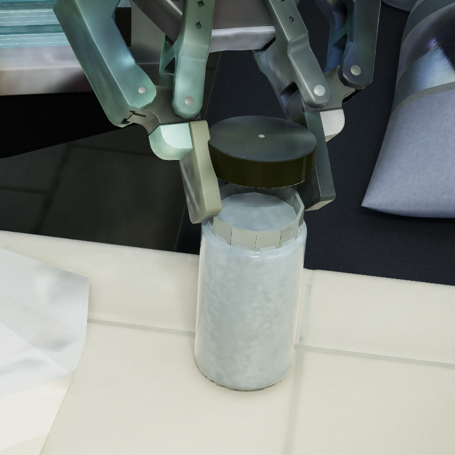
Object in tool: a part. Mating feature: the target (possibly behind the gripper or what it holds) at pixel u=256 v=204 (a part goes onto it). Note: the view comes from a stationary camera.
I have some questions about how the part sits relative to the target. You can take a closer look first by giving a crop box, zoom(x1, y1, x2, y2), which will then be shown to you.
zoom(170, 70, 340, 240)
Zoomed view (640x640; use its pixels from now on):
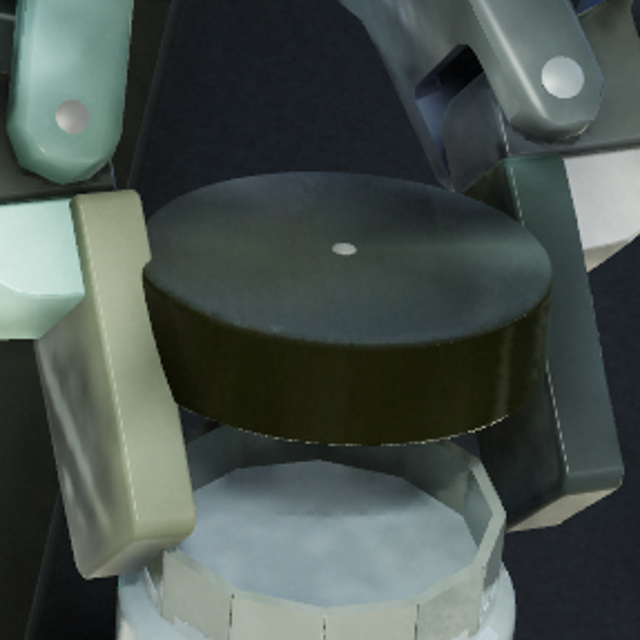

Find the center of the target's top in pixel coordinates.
(325, 504)

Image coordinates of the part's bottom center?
(336, 356)

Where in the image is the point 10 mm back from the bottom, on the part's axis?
(342, 270)

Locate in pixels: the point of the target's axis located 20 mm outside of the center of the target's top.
(338, 349)

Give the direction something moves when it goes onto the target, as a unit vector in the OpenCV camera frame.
[-0.06, 0.79, 0.61]

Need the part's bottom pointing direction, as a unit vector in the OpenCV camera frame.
[-0.05, 0.89, 0.46]

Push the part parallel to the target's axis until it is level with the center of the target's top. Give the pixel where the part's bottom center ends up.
(329, 444)

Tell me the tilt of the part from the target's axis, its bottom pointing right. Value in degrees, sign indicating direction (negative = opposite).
1

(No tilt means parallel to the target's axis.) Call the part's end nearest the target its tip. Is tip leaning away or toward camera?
toward

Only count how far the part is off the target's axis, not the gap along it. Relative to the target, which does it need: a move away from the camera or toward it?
toward
